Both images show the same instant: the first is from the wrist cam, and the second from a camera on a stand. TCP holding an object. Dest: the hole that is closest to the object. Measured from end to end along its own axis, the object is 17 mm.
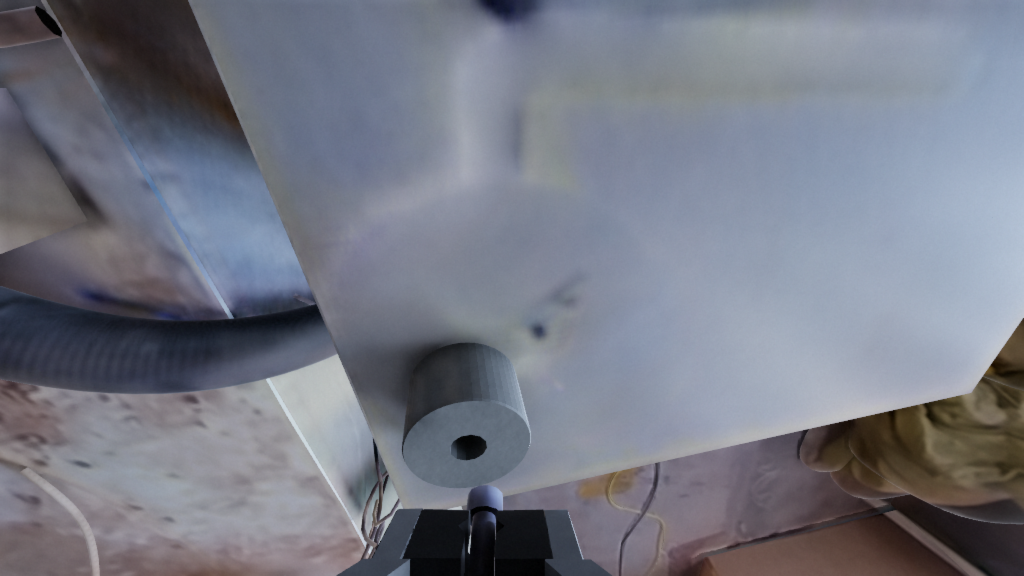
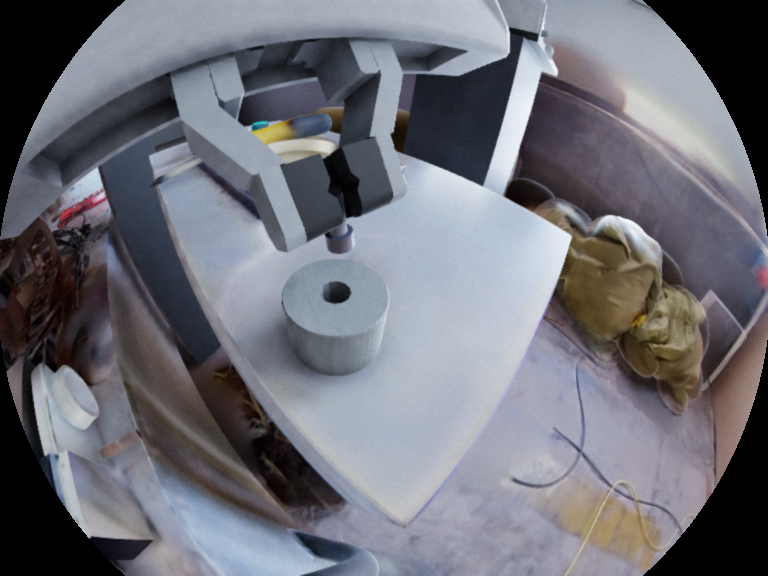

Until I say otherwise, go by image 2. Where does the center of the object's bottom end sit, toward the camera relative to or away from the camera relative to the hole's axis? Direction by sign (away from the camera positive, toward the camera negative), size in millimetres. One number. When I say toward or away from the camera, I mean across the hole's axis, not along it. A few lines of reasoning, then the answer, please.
Image 2: leading end at (340, 245), hole at (335, 292)
Image 1: leading end at (485, 496), hole at (468, 447)
Let g be the gap along the axis, d the offset away from image 2's camera, and s the offset to the right in image 2
s ≈ 1.3 mm
In image 2 it looks 13.3 mm out along the axis: 0.7 g + 0.71 d - 0.01 s = 13.3
In image 1 it looks 10.6 mm out along the axis: 0.78 g - 0.51 d + 0.36 s = 10.6
Solving: g = 15.4 mm, d = 3.6 mm
=> 3.6
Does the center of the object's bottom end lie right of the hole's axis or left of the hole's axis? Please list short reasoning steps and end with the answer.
Leading end at (340, 245), hole at (335, 292)
Gap along the axis ≈ 15.4 mm
Pushed straight in, it lands at (339, 284)
Its miss has a component of 4.0 px right
Scale that way ≈ 3.15 px/mm
Offset = 4.0 / 3.15 = 1.3 mm
=> right
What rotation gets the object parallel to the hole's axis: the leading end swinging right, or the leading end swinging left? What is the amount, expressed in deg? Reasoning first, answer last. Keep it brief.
Leading end at (340, 245)
10 mm back along its center line: (336, 215)
If it were straight, that would be at (342, 214)
The difference has a component of 5.9 px left
At about 3.82 px/mm, that's 5.9 / 3.82 = 1.5 mm
Its rear end leans asin(1.5 / 10) = 9° that way, so its leading end points right
=> left, 9°
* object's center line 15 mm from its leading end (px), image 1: (481, 570)
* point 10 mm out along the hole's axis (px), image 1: (470, 482)
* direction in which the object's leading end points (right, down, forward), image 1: [-0.01, -0.43, 0.90]
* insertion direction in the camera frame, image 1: [-0.16, -0.47, 0.87]
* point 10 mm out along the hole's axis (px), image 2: (335, 267)
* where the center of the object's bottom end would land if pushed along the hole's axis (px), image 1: (479, 440)
